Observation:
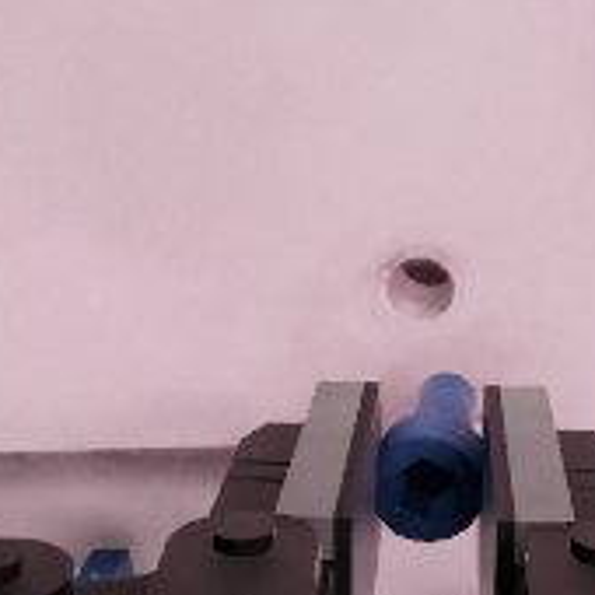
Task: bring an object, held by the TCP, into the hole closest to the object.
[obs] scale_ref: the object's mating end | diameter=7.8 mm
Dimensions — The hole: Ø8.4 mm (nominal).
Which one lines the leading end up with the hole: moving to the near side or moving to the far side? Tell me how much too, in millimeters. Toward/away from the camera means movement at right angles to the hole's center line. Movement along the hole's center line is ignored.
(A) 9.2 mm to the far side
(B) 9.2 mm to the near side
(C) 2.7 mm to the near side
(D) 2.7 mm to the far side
B
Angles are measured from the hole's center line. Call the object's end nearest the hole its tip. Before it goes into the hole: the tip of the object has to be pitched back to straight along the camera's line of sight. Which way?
Toward the lens
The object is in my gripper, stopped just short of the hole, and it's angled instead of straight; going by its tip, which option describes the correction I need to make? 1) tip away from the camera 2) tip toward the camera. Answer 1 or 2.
2
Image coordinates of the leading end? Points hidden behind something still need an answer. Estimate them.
(447, 401)
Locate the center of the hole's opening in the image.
(419, 290)
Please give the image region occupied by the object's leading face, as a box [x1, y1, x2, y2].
[415, 371, 478, 430]
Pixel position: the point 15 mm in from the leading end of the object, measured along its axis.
(436, 448)
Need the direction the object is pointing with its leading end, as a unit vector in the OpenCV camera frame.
[0.06, -0.33, 0.94]
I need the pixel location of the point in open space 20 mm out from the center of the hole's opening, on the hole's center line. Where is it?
(401, 353)
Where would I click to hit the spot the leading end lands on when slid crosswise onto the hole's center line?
(410, 321)
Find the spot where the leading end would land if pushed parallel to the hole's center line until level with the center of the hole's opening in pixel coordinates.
(454, 366)
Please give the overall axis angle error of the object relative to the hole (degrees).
5
